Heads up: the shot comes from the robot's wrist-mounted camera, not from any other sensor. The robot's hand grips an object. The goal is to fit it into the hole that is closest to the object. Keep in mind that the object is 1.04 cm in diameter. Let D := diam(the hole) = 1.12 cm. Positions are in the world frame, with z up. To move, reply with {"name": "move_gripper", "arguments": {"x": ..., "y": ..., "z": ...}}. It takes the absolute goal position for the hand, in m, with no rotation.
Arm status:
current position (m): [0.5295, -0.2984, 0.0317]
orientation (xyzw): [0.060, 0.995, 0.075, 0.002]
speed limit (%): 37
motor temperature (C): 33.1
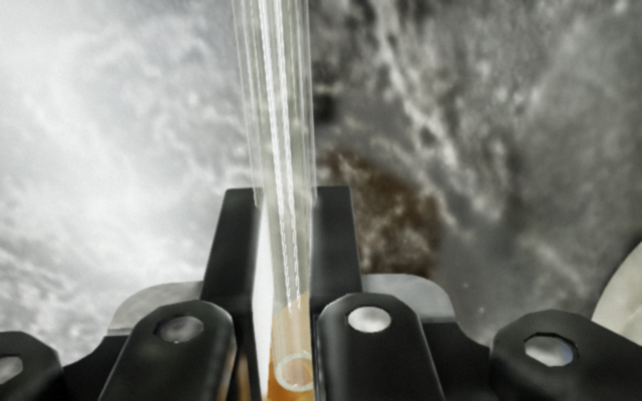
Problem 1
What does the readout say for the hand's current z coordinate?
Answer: 0.0317 m
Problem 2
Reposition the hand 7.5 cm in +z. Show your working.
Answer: Now at [0.5295, -0.2984, 0.0317]
Move by [0.0000, 0.0000, 0.0750]
x: 0.5295 + 0.0000 = 0.5295
y: -0.2984 + 0.0000 = -0.2984
z: 0.0317 + 0.0750 = 0.1067
So: {"name": "move_gripper", "arguments": {"x": 0.5295, "y": -0.2984, "z": 0.1067}}
